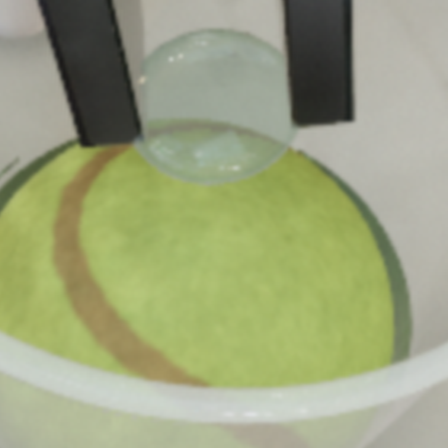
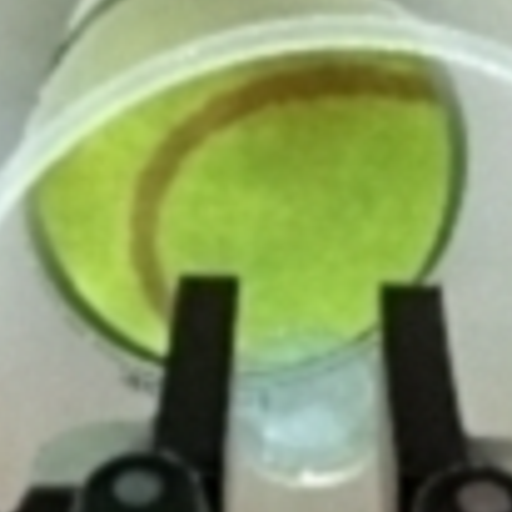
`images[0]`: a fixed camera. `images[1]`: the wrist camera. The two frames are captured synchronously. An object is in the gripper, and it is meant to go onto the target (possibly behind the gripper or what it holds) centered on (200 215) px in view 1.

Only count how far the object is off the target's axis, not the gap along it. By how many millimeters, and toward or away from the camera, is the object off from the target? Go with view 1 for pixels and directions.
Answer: 3.5 mm toward the camera.

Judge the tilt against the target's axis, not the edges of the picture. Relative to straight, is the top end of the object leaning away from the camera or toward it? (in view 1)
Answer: It leans 3 degrees toward the camera.

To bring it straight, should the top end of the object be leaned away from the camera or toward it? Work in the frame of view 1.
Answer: Lean it 3 degrees away from the camera.

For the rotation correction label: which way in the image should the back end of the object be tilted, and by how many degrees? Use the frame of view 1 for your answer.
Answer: Right, 10°

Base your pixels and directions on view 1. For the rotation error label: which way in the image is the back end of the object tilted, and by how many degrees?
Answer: Left, 10°

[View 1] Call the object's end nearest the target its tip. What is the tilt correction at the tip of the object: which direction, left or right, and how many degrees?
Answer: Left, 10°
